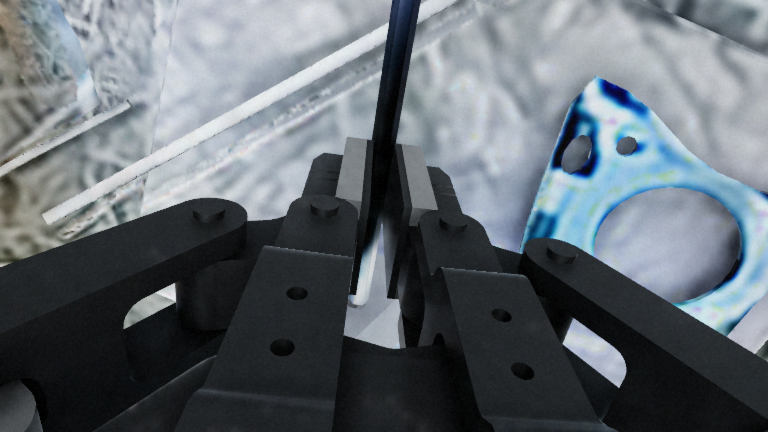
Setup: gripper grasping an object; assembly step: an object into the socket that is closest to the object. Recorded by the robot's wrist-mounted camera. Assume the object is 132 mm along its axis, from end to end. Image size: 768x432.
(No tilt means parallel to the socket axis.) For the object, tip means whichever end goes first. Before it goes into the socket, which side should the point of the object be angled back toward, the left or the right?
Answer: It should be angled back toward the left.
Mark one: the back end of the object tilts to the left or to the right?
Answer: left
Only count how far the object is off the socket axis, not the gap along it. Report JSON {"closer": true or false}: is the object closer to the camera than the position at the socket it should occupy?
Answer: {"closer": true}
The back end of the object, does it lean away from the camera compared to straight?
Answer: No
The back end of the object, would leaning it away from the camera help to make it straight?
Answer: Yes
